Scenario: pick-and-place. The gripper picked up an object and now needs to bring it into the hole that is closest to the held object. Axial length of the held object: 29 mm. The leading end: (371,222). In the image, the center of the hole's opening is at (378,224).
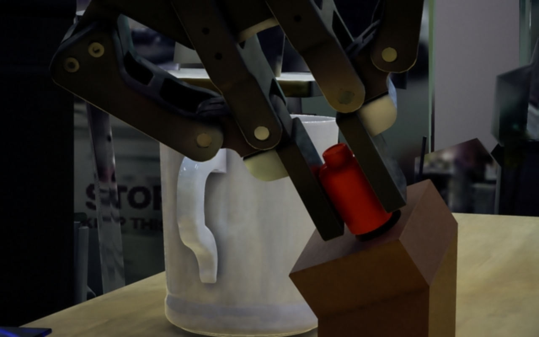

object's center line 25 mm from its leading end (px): (338,158)
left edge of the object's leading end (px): (350,233)
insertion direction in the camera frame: [0.53, 0.79, 0.32]
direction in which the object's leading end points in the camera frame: [0.45, 0.85, 0.29]
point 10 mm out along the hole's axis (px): (362,201)
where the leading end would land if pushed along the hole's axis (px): (376,230)

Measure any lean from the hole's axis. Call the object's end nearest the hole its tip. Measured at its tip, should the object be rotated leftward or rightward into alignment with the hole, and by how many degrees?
Rightward, 5°

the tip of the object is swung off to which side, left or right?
left

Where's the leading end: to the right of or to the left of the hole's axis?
left

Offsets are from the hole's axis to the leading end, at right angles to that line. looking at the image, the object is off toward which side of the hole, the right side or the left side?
the left side

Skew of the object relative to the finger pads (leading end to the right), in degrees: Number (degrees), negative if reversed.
-1
